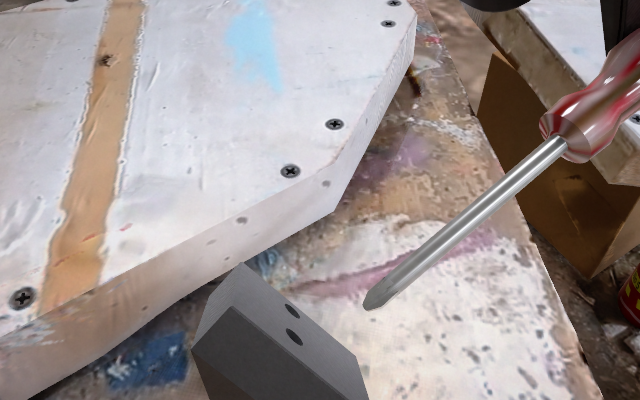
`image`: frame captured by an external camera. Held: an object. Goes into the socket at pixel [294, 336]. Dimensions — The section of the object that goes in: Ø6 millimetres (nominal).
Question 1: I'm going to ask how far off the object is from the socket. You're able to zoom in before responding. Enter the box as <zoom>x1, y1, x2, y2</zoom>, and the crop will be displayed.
<zoom>250, 140, 510, 400</zoom>
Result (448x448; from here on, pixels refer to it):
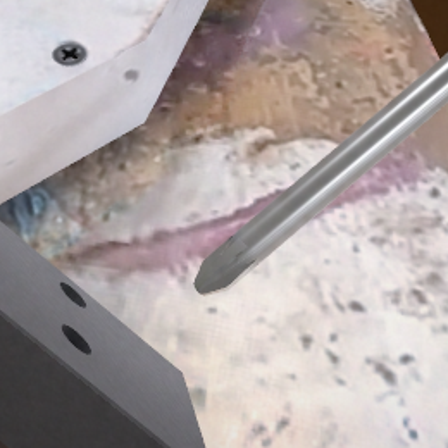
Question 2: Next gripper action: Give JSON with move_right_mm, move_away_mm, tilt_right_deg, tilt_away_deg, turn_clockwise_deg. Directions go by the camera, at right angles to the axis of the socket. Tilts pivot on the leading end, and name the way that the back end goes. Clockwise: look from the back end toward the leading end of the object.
{"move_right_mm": -8.5, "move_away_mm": 4.9, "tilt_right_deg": -6, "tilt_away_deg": -13, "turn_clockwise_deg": 0}
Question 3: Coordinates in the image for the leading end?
[197, 291]
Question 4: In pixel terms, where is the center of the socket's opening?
[76, 339]
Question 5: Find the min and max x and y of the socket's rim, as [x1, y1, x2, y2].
[61, 324, 91, 354]
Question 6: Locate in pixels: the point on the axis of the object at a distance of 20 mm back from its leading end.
[294, 208]
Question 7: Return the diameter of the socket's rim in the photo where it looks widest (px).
41
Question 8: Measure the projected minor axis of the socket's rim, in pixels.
12
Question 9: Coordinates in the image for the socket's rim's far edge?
[80, 335]
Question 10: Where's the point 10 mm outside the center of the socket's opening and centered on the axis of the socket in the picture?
[117, 295]
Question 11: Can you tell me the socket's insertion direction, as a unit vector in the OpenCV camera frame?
[-0.67, 0.73, 0.08]
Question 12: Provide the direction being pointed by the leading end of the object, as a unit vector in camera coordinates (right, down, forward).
[-0.77, 0.62, -0.12]
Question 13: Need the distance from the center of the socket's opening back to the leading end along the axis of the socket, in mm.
20.4
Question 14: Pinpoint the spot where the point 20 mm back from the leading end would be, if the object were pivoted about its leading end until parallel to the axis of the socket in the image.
[286, 196]
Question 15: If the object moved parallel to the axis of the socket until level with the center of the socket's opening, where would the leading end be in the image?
[108, 385]
